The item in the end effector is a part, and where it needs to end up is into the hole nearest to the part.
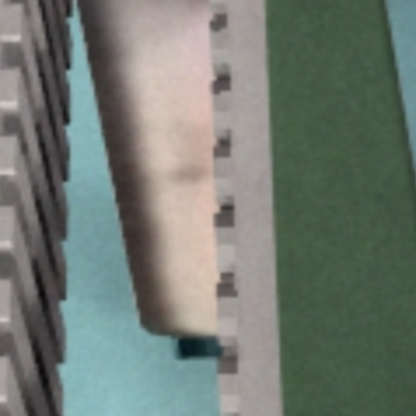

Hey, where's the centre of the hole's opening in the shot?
(241, 343)
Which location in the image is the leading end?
(205, 331)
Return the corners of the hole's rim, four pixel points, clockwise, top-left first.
(172, 332), (311, 328), (312, 355), (171, 359)
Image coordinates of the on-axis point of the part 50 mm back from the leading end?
(160, 16)
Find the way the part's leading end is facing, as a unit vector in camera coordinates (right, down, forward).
[0.07, 0.59, 0.80]
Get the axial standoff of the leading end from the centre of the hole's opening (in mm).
1.8 mm
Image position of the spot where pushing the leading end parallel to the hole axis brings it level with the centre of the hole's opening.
(206, 342)
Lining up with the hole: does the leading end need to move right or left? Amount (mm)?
Right, 3.2 mm
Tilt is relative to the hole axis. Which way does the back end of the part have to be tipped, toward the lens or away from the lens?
Away from the lens
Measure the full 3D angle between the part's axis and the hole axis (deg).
8°
